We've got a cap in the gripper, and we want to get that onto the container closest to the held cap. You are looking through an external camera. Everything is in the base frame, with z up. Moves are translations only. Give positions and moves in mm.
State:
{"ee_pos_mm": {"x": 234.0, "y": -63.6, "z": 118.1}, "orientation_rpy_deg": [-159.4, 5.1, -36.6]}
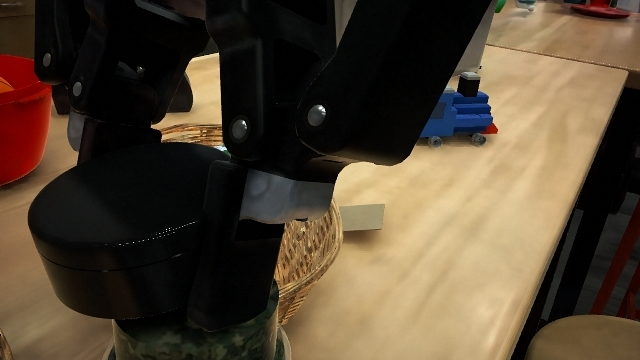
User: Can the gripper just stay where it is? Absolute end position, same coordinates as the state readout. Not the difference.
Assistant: {"x": 234.0, "y": -63.6, "z": 118.1}
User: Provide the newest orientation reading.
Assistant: [-159.4, 5.1, -36.6]
